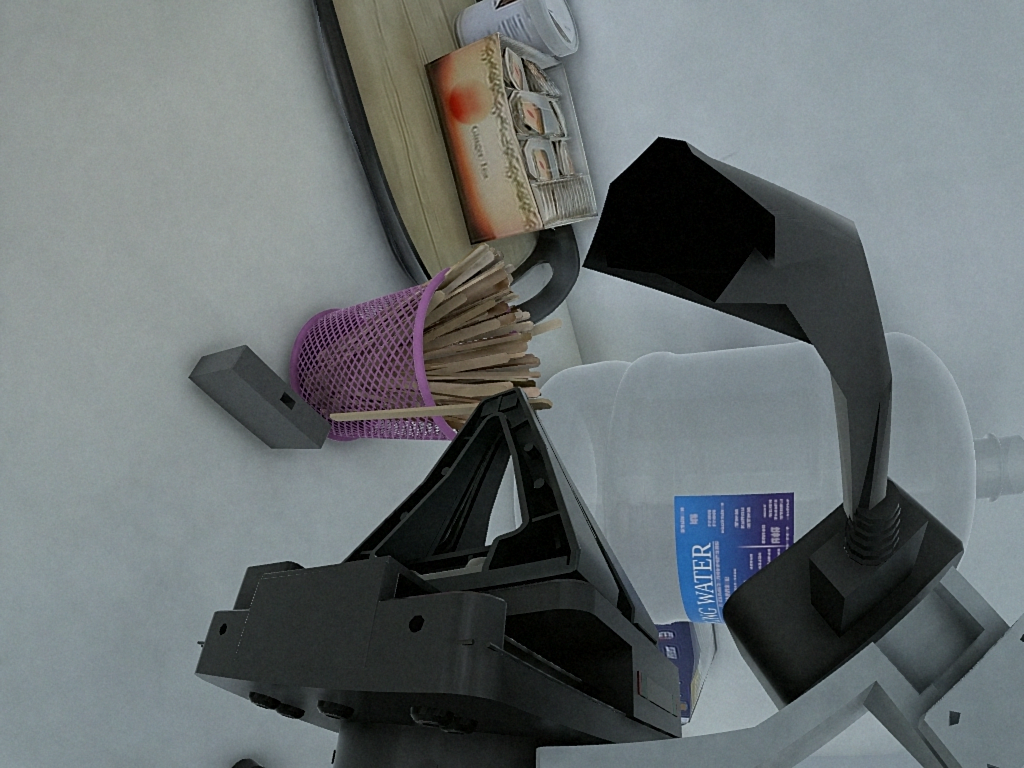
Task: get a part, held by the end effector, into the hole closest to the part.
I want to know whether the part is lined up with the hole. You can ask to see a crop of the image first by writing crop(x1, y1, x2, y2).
crop(260, 350, 410, 500)
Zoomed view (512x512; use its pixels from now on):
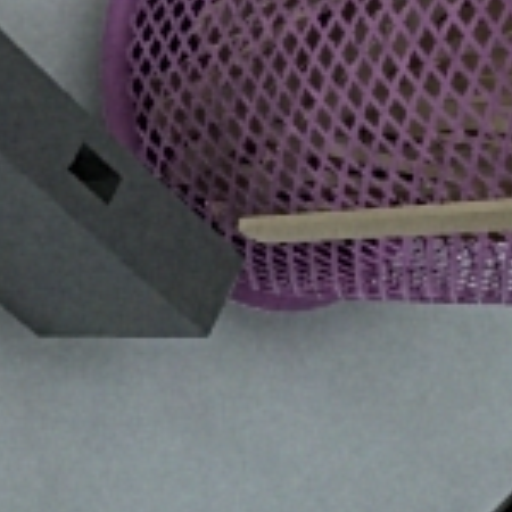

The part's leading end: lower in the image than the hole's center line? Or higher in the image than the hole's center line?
lower

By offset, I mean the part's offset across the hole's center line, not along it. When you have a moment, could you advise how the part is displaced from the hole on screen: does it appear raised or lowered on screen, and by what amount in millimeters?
Lowered, 8.9 mm

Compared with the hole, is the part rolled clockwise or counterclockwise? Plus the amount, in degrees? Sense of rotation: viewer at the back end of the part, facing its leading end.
Can't tell exactly from this view: probably between 3° counterclockwise and 32° counterclockwise. A closer look or another angle would help.

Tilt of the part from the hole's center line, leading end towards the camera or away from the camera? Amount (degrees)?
away, 6°

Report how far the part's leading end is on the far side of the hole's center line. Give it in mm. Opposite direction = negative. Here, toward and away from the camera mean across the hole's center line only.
6.0

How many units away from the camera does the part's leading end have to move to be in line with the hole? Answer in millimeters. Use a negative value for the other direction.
-6.0
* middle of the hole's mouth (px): (95, 173)
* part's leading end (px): (246, 231)
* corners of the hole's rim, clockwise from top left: (83, 141), (123, 177), (107, 206), (67, 169)
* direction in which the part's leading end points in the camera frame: [-0.81, 0.08, 0.58]
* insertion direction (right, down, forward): [-0.86, 0.08, 0.50]

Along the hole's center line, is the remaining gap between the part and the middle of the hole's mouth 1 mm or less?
no
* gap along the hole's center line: 23.5 mm
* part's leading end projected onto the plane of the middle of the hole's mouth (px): (135, 237)
